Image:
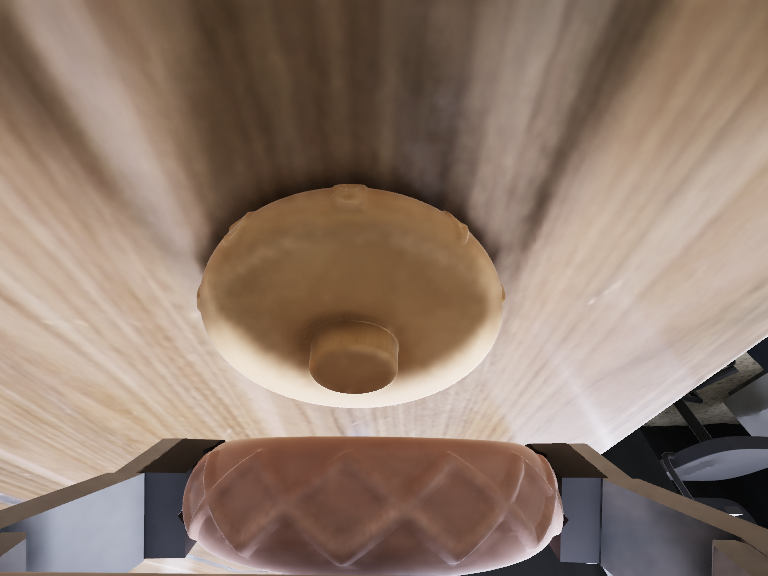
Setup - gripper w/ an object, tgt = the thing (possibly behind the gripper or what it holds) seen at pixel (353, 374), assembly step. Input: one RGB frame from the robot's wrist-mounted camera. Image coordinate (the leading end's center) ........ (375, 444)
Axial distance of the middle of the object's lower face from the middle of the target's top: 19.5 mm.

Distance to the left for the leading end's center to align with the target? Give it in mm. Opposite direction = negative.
6.4
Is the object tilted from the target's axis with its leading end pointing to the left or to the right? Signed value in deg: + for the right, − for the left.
1
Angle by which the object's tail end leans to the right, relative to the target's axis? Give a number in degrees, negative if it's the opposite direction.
-1
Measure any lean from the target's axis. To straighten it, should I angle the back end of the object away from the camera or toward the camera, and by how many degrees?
Toward the camera, 18 degrees
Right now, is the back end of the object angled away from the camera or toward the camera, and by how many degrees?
Away from the camera, 18 degrees
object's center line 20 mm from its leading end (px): (373, 549)
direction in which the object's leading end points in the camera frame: [0.01, -0.88, 0.48]
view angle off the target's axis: 59°
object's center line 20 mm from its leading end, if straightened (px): (376, 551)
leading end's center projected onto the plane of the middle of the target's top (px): (375, 373)
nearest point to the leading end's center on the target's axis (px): (349, 445)
